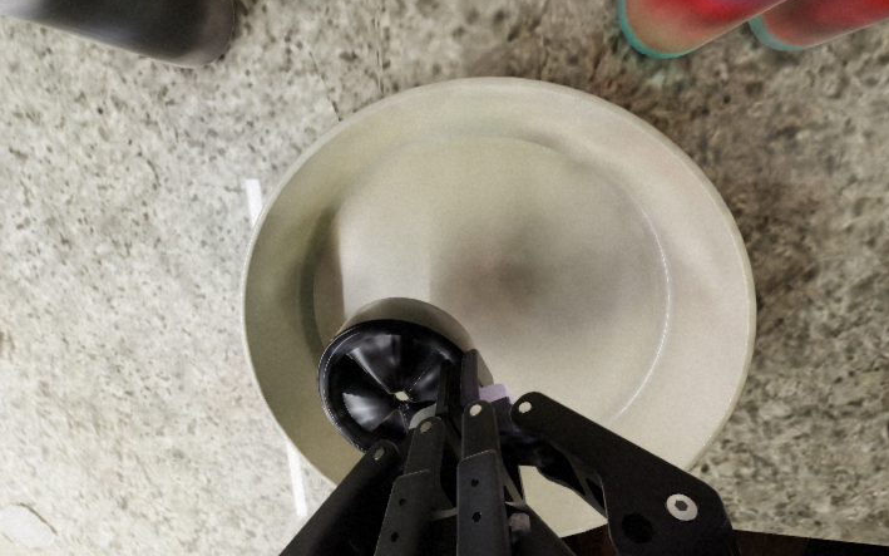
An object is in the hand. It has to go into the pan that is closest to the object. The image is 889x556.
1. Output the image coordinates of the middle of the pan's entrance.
[476, 354]
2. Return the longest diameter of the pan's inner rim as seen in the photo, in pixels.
505
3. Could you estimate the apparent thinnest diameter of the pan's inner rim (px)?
452
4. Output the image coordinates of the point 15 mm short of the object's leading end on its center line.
[402, 381]
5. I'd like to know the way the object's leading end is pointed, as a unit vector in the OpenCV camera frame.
[0.12, -0.28, 0.95]
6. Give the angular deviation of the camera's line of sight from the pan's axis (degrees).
31.4
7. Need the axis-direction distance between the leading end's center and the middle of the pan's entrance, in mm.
0.4
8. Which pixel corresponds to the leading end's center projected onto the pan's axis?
[476, 354]
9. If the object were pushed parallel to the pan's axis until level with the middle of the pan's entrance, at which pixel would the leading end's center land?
[408, 364]
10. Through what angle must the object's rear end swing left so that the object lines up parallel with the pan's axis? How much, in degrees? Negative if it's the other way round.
-0.7
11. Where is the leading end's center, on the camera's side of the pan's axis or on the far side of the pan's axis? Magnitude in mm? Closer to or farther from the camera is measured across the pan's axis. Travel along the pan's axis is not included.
15.3 mm to the far side
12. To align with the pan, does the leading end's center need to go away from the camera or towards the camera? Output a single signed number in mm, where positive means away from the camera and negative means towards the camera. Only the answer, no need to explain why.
-15.3
